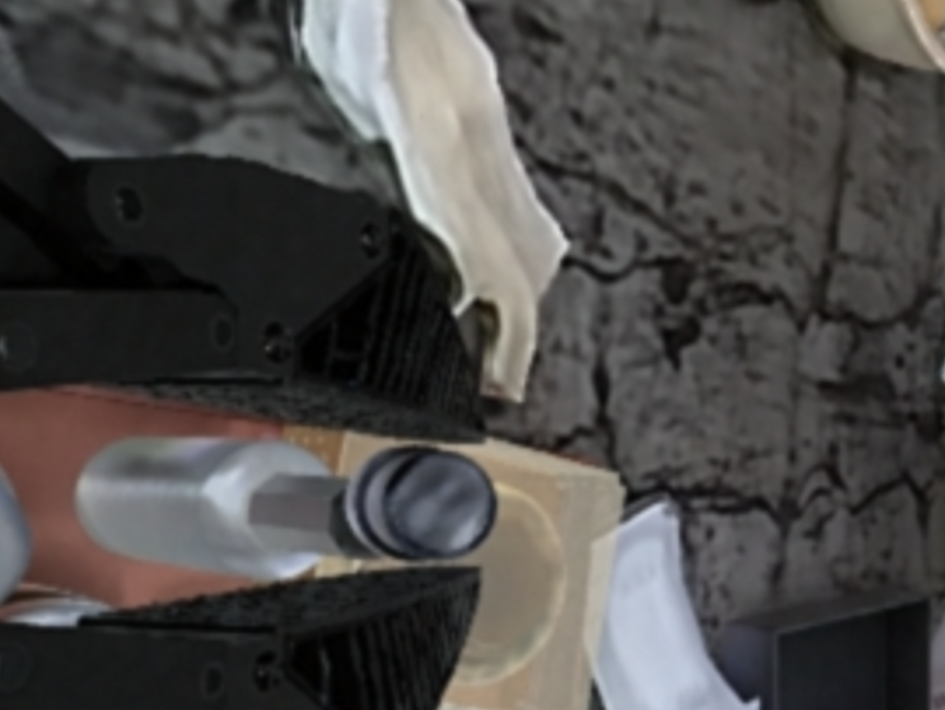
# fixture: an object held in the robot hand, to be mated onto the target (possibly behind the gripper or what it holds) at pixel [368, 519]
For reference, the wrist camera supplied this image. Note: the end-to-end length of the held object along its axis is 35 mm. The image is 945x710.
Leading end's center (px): (405, 502)
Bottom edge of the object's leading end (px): (399, 558)
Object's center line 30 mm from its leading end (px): (436, 505)
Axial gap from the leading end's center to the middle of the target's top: 8.2 mm
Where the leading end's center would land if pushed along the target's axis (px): (381, 500)
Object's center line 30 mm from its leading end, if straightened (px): (506, 510)
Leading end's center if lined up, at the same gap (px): (392, 522)
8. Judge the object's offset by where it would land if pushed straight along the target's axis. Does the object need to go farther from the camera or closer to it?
Closer to the camera, by 2.3 mm.
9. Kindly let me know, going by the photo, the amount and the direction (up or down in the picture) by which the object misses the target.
Up, 3.9 mm
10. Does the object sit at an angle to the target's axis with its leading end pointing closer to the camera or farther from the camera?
Farther
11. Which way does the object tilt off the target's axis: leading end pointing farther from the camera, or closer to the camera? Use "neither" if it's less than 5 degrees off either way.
Farther
